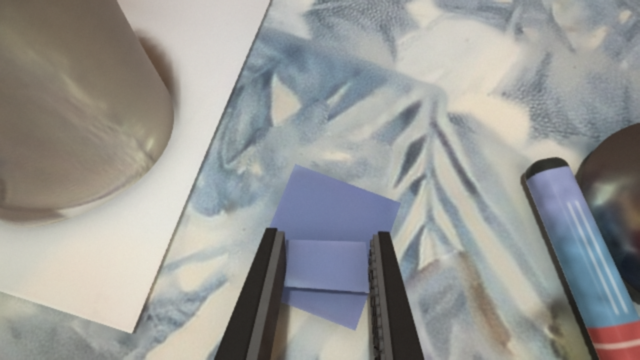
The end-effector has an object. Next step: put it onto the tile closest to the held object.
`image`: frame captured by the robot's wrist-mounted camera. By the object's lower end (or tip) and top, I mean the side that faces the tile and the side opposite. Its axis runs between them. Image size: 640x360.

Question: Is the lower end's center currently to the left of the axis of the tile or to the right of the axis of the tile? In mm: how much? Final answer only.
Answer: Right, 1.3 mm
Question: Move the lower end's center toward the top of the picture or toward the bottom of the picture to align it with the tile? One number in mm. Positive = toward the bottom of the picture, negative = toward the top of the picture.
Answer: -12.5
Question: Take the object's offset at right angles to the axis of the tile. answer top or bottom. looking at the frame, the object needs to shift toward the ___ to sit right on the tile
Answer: top
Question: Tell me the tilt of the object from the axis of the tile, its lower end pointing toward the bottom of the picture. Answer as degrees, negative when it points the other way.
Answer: -1
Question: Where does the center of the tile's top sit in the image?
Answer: (325, 241)
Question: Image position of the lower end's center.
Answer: (327, 266)
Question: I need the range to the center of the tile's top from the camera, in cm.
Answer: 17.9 cm
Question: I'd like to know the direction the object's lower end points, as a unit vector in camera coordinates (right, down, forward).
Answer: [0.04, 0.33, 0.94]
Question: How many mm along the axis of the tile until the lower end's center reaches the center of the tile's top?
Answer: Hard to tell from nearly end-on: probably 4 to 23 mm. A look from the side would settle it.
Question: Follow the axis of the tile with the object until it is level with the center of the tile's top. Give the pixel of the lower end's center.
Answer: (328, 269)
